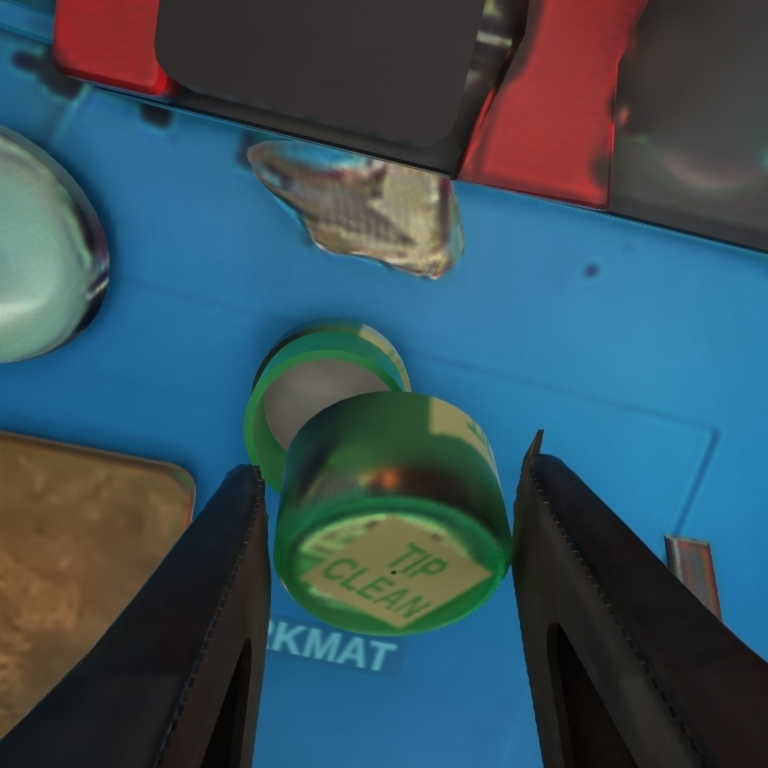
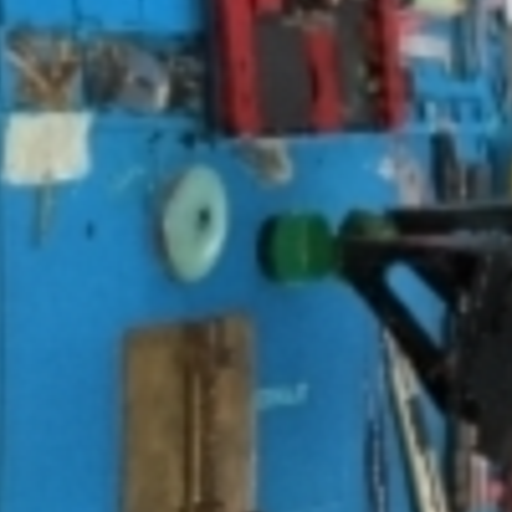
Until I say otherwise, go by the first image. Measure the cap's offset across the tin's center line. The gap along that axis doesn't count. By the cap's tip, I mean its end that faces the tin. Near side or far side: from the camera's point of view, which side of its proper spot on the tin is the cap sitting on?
Far side
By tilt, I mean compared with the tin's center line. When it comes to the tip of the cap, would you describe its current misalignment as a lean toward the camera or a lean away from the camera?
Toward
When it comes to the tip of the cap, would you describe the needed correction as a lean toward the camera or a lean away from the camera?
Away
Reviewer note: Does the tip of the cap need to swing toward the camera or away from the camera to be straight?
The tip needs to swing 20° away from the camera.
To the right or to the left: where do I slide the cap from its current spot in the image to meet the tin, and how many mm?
To the left, 9.0 mm
